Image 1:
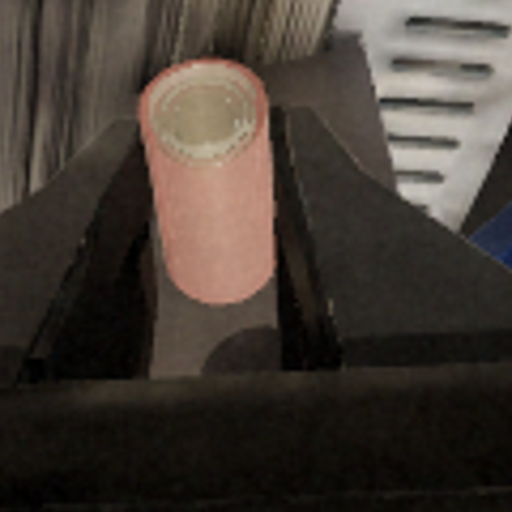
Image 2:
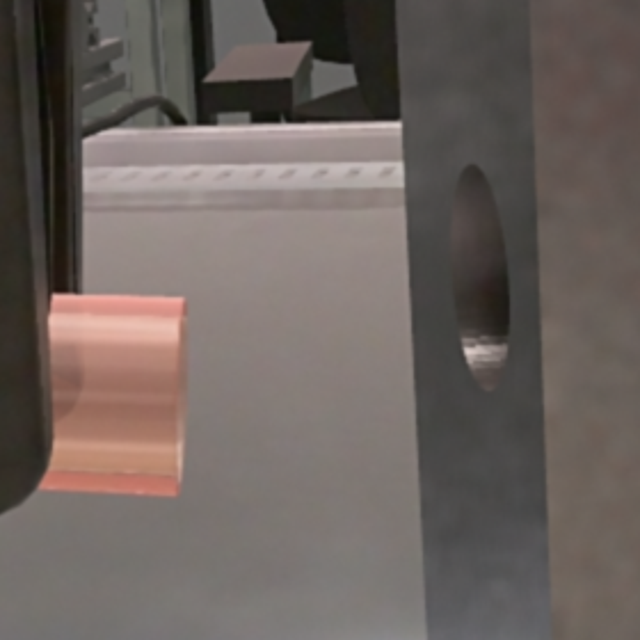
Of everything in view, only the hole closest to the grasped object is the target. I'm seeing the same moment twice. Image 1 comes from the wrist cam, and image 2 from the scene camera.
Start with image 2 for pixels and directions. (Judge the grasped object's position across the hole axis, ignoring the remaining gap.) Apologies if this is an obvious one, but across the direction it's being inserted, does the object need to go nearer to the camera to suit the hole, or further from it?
nearer

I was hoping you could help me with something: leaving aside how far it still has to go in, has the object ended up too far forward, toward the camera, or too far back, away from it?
back

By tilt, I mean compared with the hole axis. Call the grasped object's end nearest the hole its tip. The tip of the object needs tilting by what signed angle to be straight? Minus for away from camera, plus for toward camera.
-6°

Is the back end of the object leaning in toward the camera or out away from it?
away

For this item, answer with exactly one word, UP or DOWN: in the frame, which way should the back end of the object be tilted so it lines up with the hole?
DOWN

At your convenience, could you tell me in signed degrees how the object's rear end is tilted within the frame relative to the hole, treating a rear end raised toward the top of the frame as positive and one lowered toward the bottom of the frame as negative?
+7°

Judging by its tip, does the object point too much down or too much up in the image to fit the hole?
down

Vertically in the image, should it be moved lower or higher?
Higher

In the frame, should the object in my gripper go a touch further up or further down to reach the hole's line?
up
